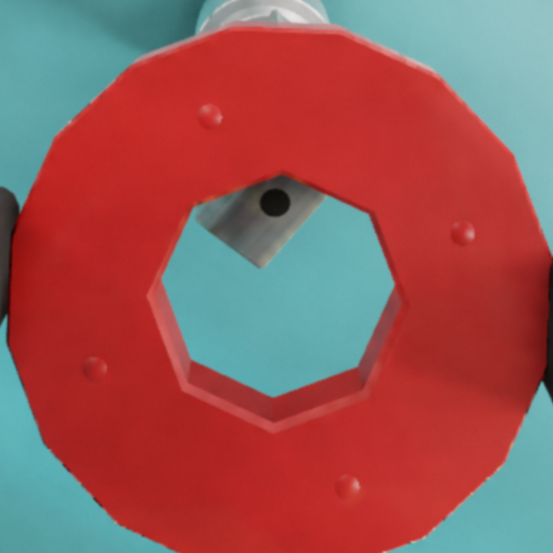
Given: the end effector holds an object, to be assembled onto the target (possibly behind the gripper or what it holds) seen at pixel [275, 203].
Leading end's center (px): [276, 276]
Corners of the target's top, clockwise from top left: [289, 130], [349, 178], [261, 273], [201, 227]
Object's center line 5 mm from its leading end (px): [278, 302]
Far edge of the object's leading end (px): [294, 536]
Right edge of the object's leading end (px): [536, 259]
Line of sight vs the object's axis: 22 degrees
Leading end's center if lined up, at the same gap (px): [280, 273]
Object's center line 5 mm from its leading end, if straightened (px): [279, 313]
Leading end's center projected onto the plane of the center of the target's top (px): [272, 205]

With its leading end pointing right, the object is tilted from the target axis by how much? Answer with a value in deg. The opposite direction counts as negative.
0

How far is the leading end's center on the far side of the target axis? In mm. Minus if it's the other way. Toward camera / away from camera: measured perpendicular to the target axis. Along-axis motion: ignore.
0

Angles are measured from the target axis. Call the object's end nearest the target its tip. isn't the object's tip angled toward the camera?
no

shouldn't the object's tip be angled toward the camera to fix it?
yes
